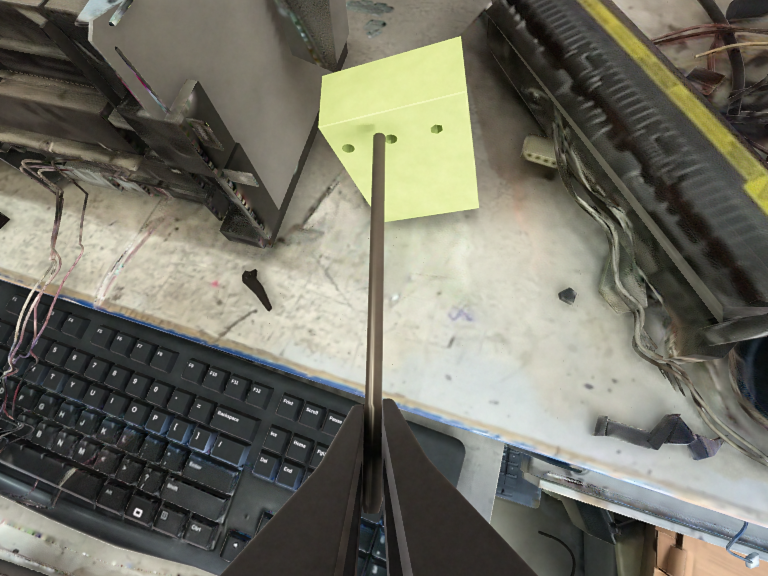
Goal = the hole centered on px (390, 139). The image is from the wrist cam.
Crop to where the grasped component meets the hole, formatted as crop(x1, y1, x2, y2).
crop(290, 50, 450, 210)
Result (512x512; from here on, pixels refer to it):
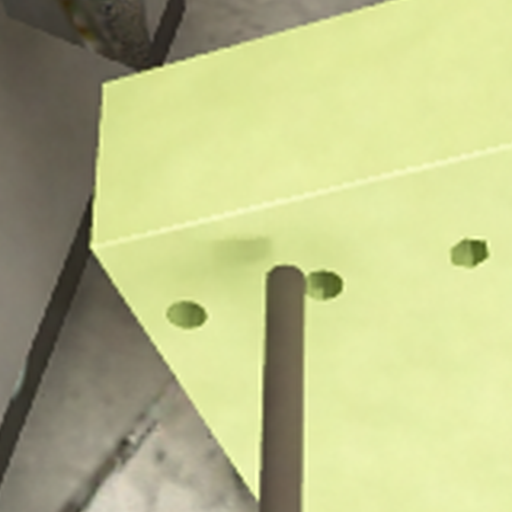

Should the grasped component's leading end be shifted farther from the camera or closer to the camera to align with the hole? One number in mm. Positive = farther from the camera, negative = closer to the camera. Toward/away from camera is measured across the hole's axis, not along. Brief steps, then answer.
Leading end at (285, 279), hole at (322, 285)
Gap along the axis ≈ 7.7 mm
Pushed straight in, it lands at (286, 234)
Its miss has a component of 50.7 px closer to the camera
Scale that way ≈ 5.11 px/mm
Offset = 50.7 / 5.11 = 9.9 mm
Answer: 9.9

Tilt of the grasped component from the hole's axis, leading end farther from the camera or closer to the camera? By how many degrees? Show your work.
If it were straight, the grasped component would be seen about 49° from end-on
It's seen about 45° from end-on
Its tail end leans 49 - 45 = 4° closer to the camera, so its leading end points farther from the camera
Answer: farther, 4 deg
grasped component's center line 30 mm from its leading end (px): (281, 459)
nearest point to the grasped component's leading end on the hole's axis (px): (322, 328)
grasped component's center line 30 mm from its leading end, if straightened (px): (283, 470)
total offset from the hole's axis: 11.2 mm
